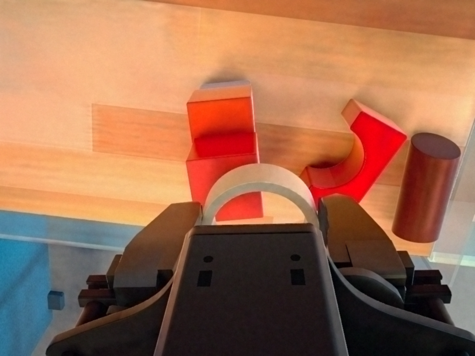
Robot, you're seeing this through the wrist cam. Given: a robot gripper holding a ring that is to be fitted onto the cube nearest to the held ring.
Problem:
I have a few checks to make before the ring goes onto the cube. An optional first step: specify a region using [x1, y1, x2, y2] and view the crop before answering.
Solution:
[120, 90, 360, 330]
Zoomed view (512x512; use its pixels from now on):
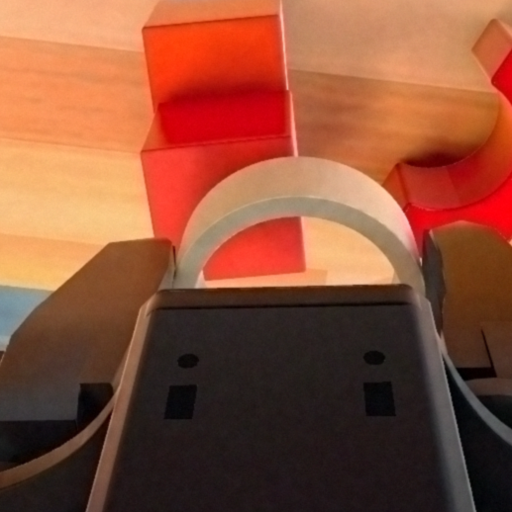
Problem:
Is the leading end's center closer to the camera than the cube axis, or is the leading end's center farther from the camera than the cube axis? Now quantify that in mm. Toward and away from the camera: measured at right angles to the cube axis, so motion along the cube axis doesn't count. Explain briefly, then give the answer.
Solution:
Leading end at [297, 263], cube at [224, 214]
Gap along the axis ≈ 20.8 mm
Pushed straight on, it lands at [296, 212]
Its miss has a component of 5.9 px closer to the camera
Scale that way ≈ 4.68 px/mm
Offset = 5.9 / 4.68 = 1.3 mm
Answer: Closer, 1.3 mm
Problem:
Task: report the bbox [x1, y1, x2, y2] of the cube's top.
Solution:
[137, 136, 307, 286]
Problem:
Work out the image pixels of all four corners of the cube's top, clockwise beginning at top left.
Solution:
[137, 151], [292, 136], [307, 274], [160, 286]
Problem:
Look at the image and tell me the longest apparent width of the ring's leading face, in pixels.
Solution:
236 px
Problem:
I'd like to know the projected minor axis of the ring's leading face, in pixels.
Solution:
204 px
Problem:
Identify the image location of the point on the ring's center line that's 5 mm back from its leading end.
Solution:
[297, 278]
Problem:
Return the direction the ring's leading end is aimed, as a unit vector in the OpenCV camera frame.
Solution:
[0.04, -0.43, 0.90]
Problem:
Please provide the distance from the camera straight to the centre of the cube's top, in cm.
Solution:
18.7 cm
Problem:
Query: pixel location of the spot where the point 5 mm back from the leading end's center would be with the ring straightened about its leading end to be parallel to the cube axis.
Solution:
[298, 277]
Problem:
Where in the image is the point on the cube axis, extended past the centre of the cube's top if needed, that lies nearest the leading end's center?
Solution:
[217, 265]
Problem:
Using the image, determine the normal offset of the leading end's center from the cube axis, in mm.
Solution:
14.0 mm
